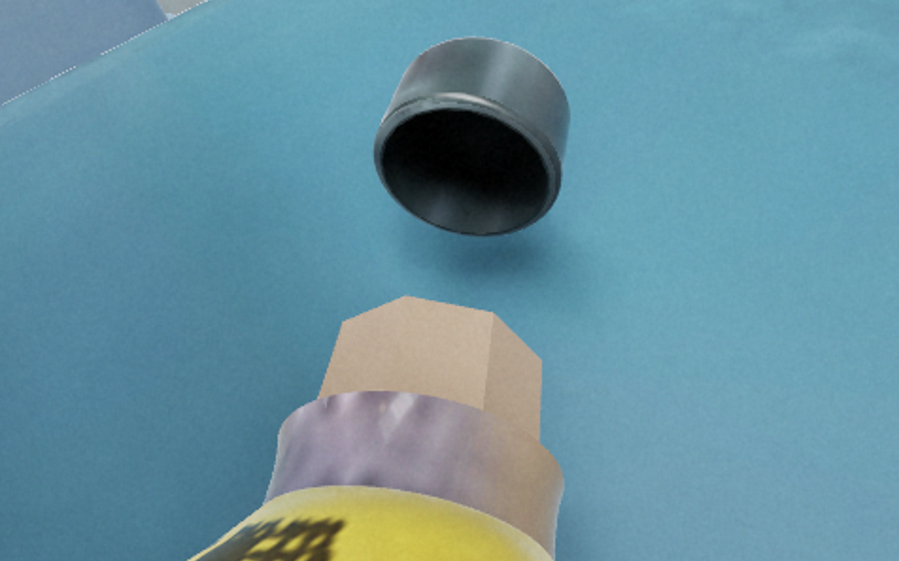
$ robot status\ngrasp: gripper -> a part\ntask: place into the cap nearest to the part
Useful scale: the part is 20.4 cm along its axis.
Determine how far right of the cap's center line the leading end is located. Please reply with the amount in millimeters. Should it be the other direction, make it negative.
+3
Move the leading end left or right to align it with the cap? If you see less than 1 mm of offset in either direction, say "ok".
left
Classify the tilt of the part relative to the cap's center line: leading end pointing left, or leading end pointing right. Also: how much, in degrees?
left, 4°
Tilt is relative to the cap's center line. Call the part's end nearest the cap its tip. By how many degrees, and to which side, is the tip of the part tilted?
4° to the left
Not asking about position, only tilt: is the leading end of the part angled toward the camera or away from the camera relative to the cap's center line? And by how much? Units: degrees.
away, 6°
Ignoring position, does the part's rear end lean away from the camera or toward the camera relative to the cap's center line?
toward
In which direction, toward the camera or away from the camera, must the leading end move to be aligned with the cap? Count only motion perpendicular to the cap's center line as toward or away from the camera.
away
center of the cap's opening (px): (463, 177)
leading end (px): (437, 364)
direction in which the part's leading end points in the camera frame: [0.14, -0.65, 0.74]
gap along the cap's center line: 33 mm
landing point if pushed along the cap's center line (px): (487, 174)
